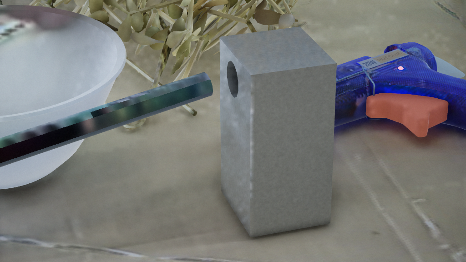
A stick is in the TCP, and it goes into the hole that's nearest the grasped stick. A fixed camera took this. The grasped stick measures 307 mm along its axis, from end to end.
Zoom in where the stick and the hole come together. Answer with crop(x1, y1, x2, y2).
crop(110, 0, 260, 150)
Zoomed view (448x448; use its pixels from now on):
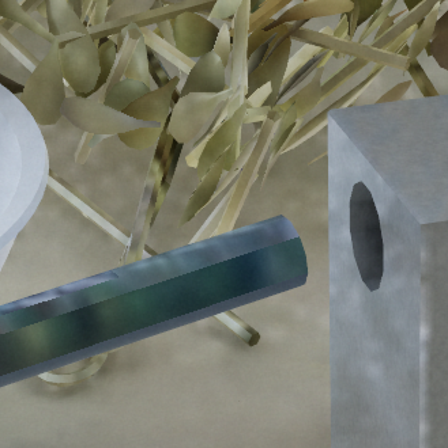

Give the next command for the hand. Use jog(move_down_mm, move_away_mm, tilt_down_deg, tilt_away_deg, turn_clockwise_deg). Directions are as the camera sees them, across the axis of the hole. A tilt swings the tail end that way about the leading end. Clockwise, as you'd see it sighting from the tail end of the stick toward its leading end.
jog(-0.5, -4.9, -10, 7, 0)

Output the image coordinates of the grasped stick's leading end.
(290, 250)

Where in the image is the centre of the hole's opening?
(366, 236)

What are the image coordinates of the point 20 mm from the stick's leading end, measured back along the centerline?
(157, 294)

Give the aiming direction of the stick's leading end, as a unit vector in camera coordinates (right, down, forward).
[0.87, -0.31, 0.38]

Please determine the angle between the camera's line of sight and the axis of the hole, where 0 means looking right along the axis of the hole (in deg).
74

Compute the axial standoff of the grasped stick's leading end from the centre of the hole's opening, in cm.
1.0

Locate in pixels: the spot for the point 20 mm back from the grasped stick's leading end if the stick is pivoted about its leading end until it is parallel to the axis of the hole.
(147, 270)

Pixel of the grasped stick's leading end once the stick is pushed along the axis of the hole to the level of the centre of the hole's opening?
(356, 241)
